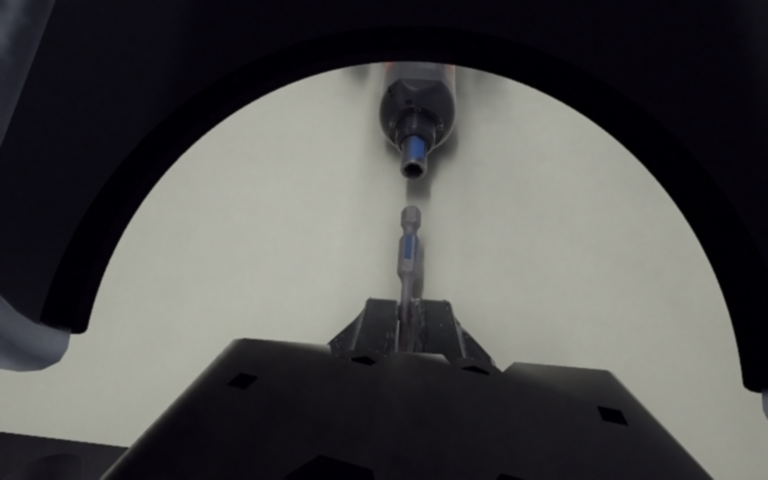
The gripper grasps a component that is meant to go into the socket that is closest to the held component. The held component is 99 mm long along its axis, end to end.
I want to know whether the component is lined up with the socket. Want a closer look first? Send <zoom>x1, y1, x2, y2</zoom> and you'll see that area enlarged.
<zoom>320, 130, 470, 280</zoom>
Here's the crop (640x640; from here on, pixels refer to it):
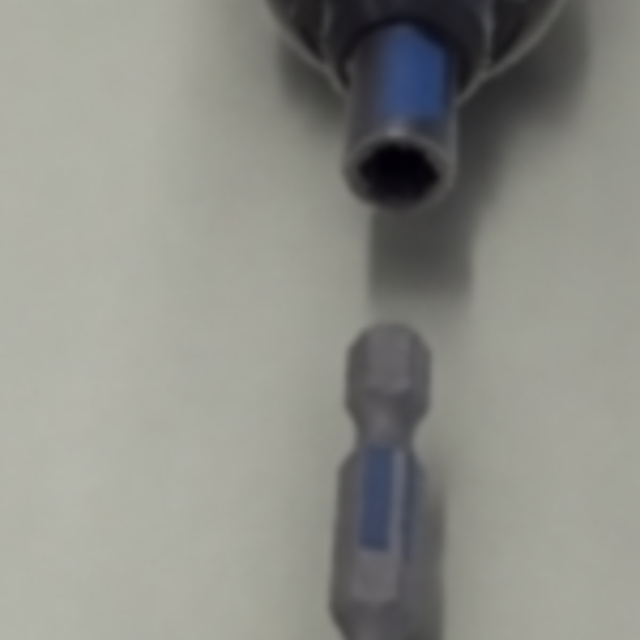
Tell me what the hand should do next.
Tilt the component's back end 6° closer to the camera, pivoting on its leading end. Shift the component 0.6 mm closer to the camera. Then guide it straight in.
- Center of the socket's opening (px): [398, 175]
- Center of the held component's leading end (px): [390, 340]
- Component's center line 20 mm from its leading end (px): [377, 551]
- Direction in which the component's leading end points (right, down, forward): [0.09, -0.87, 0.48]
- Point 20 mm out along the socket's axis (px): [387, 343]
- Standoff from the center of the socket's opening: 19.1 mm
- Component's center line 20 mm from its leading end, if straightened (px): [377, 538]
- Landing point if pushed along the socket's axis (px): [400, 180]
